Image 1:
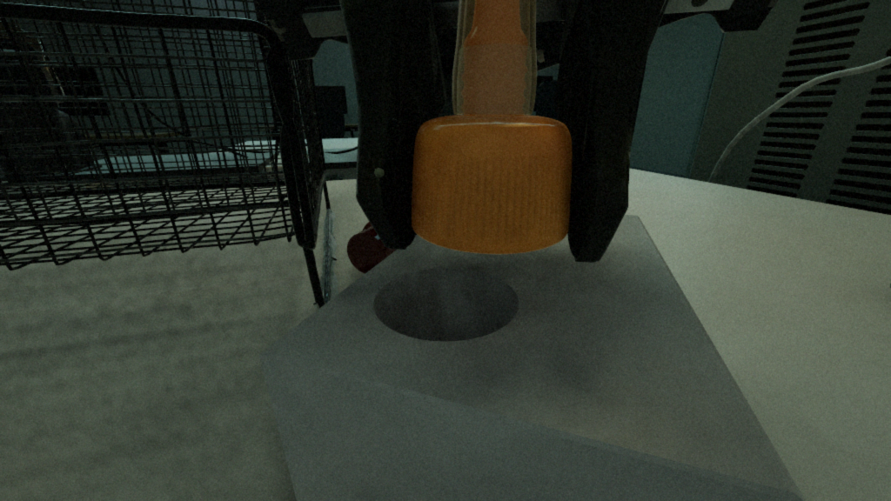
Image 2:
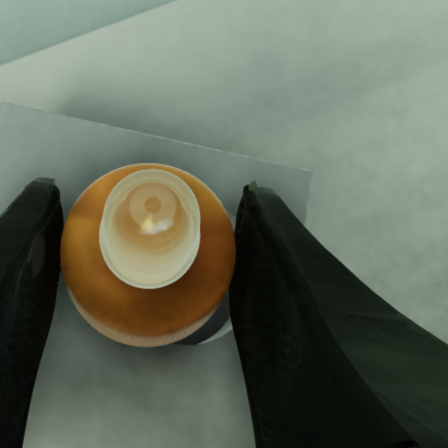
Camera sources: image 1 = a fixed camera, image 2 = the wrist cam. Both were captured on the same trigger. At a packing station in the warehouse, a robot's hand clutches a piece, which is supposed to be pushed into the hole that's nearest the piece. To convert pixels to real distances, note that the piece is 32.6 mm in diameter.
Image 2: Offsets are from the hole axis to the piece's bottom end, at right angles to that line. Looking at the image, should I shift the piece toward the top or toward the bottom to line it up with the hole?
Shift it toward the top of the image.

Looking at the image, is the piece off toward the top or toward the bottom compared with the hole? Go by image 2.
It's off toward the bottom of the image.

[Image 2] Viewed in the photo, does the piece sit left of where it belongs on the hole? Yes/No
Yes

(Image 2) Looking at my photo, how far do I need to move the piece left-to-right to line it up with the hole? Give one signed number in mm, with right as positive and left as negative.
+9 mm

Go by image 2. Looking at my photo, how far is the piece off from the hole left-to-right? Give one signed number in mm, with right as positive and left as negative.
-9 mm
